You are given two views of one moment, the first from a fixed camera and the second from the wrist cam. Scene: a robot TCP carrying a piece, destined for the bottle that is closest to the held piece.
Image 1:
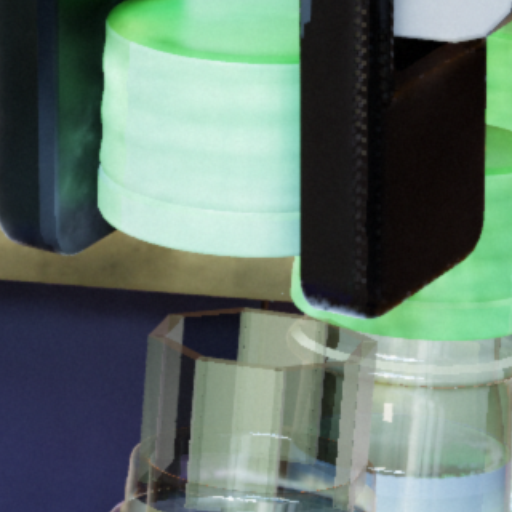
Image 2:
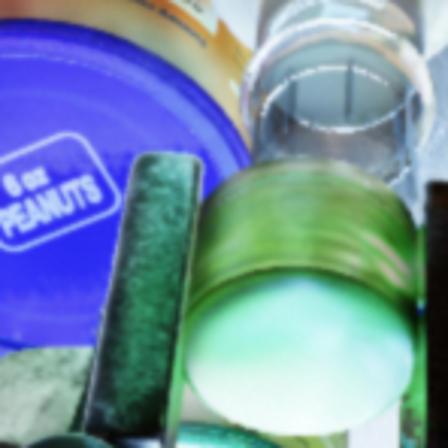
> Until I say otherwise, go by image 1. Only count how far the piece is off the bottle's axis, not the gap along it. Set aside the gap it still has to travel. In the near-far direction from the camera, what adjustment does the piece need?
Move it nearer the camera.
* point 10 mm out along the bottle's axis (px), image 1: x=272, y=230
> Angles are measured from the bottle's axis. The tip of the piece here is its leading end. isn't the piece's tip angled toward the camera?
no
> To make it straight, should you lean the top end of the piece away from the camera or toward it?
away
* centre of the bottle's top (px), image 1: x=263, y=338
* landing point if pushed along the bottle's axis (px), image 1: x=233, y=332
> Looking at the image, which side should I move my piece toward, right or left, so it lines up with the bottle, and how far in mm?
Right, 2.7 mm
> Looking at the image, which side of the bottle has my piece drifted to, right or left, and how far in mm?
Left, 2.7 mm
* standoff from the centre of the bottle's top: 1.10 cm
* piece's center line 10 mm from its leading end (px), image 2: x=300, y=305
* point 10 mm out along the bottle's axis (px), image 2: x=331, y=238
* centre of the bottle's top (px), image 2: x=334, y=186
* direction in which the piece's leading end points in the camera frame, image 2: [-0.01, -0.60, 0.80]
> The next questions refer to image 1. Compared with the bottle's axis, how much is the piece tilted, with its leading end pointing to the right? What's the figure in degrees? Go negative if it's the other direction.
2
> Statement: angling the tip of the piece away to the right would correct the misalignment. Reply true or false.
false
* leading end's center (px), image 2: x=305, y=242
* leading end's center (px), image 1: x=243, y=212
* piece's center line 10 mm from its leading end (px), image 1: x=247, y=104
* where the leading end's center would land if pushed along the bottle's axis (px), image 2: x=309, y=185
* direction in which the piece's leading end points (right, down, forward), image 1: [-0.06, 0.95, 0.32]
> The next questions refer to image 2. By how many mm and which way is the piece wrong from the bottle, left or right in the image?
3.0 mm left
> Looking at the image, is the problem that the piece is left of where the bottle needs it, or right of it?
It's left of it.
